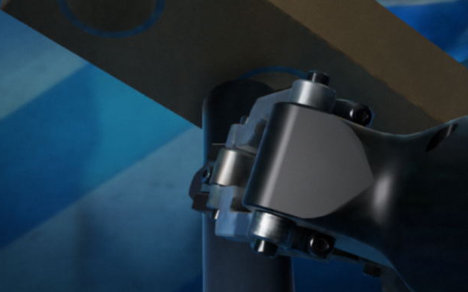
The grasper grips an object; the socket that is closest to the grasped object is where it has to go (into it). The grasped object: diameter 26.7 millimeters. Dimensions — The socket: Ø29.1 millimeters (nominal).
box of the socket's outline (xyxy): [232, 72, 314, 129]
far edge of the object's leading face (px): (243, 134)
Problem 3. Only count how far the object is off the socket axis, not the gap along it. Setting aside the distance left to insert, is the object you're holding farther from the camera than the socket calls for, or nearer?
Nearer
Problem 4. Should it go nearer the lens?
No
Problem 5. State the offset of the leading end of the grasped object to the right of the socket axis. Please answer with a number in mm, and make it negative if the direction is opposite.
-10.9
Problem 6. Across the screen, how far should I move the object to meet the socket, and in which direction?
10.9 mm to the right
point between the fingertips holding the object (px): (229, 197)
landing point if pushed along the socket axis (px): (241, 75)
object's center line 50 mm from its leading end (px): (246, 223)
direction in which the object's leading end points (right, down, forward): [-0.02, -0.74, 0.68]
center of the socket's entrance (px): (273, 101)
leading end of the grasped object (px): (242, 107)
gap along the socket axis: 15.4 mm
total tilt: 1 deg
